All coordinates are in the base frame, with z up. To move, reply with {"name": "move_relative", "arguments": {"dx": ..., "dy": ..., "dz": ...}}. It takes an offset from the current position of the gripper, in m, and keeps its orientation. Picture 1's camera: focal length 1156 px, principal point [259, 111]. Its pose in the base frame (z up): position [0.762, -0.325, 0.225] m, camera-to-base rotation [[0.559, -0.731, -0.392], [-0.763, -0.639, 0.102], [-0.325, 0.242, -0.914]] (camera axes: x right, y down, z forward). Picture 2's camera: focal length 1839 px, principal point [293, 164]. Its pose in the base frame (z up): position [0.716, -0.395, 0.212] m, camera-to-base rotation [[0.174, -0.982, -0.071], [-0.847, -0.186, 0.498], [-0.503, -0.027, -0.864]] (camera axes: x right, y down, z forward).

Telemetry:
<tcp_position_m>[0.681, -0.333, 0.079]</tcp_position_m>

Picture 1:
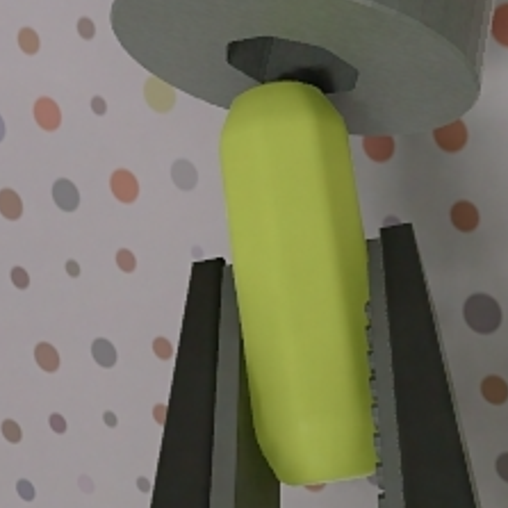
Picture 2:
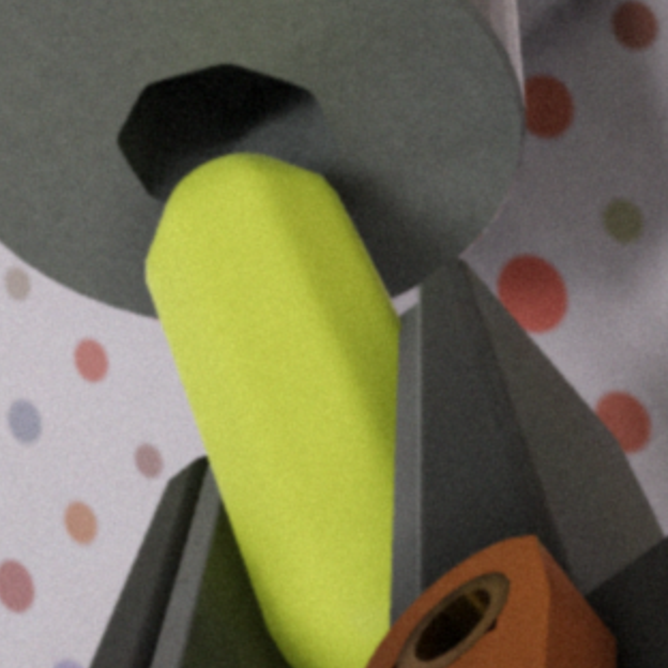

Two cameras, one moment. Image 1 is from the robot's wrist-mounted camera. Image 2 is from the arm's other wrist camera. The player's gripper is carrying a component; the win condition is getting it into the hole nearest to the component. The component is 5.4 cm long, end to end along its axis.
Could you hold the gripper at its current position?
{"name": "move_relative", "arguments": {"dx": 0.000, "dy": 0.000, "dz": 0.000}}
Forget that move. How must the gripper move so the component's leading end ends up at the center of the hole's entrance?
{"name": "move_relative", "arguments": {"dx": 0.005, "dy": 0.000, "dz": 0.002}}
